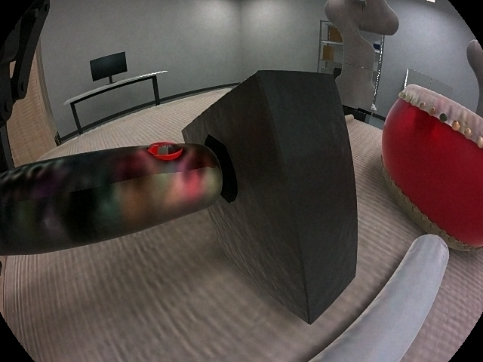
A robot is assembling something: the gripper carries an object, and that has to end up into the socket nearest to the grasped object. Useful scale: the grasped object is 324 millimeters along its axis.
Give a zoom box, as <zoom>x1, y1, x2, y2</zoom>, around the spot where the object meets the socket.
<zoom>0, 0, 280, 280</zoom>
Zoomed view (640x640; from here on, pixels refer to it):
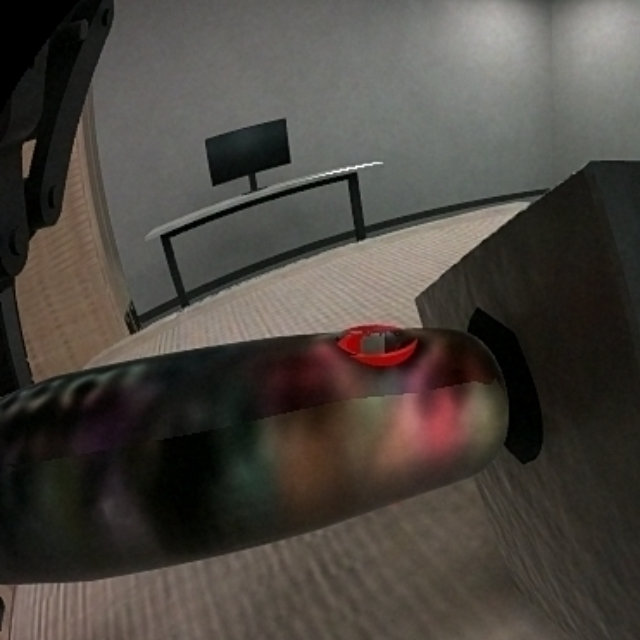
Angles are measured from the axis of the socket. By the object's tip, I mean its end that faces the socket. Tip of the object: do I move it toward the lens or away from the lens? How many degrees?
Toward the lens, 9°
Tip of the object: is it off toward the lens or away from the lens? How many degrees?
Away from the lens, 9°
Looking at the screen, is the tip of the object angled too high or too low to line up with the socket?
Too low
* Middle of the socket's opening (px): (500, 388)
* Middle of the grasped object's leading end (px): (488, 392)
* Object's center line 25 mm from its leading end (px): (355, 424)
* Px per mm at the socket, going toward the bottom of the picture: 5.4
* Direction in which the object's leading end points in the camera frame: [0.78, -0.22, 0.58]
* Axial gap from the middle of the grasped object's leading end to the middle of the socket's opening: 2.5 mm
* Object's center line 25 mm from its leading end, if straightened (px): (359, 442)
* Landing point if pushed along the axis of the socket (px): (500, 387)
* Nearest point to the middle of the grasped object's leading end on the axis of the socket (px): (488, 392)
